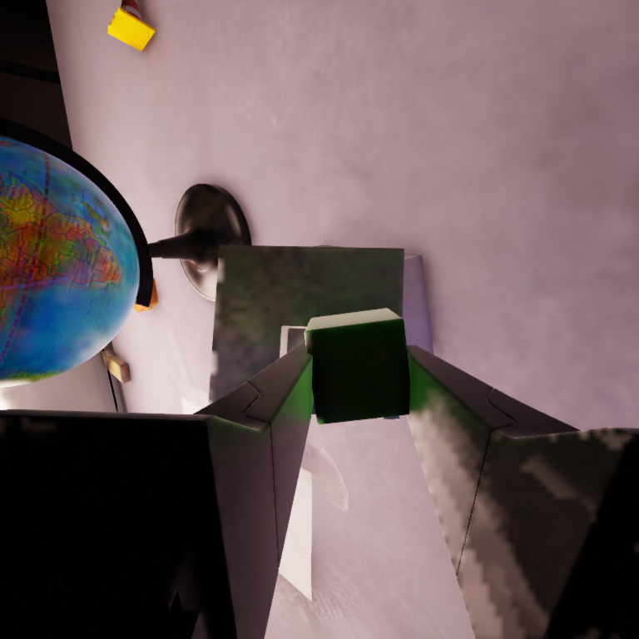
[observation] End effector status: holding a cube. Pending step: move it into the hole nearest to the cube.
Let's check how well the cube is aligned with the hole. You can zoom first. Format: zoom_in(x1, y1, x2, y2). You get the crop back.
zoom_in(200, 190, 460, 450)
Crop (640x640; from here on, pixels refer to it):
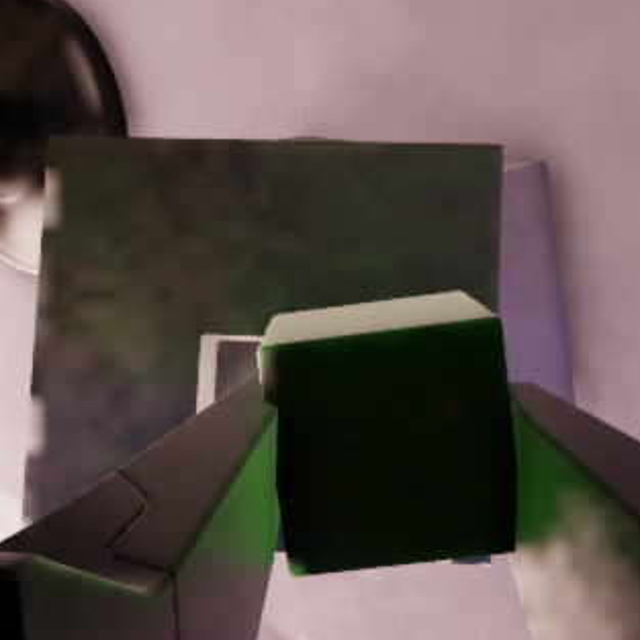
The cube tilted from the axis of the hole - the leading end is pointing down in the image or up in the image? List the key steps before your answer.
Leading end at (378, 396)
20 mm back along its center line: (388, 434)
If it were straight, that would be at (378, 397)
The difference has a component of 37.7 px down in the image
At about 8.46 px/mm, that's 37.7 / 8.46 = 4.5 mm
Its rear end leans asin(4.5 / 20) = 13° that way, so its leading end points up in the image
Final answer: up
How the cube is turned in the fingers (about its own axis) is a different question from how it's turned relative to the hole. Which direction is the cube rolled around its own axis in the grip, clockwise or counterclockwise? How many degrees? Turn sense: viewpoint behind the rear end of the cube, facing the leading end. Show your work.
Across its leading end, its midline runs from (284, 408) to (474, 384)
Square in the fingers, that would run from (283, 394) to (475, 398)
So it's rolled about 9° counterclockwise
Final answer: counterclockwise, 9°
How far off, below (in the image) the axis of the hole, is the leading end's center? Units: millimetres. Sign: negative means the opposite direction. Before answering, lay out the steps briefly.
Leading end at (378, 396), hole at (274, 415)
Gap along the axis ≈ 28.8 mm
Pushed straight in, it lands at (378, 395)
Its miss has a component of 20.6 px up in the image
Scale that way ≈ 5.73 px/mm
Offset = 20.6 / 5.73 = 3.6 mm
Final answer: -3.6
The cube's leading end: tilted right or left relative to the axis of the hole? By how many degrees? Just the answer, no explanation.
left, 3°
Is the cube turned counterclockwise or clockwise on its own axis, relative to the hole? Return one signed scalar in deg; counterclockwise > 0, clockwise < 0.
+10
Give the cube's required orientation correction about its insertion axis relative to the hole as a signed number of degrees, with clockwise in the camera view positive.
10°
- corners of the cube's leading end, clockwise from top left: (270, 314), (464, 289), (484, 476), (296, 498)
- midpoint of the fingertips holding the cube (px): (371, 418)
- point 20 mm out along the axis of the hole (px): (258, 419)
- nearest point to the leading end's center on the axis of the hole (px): (250, 421)
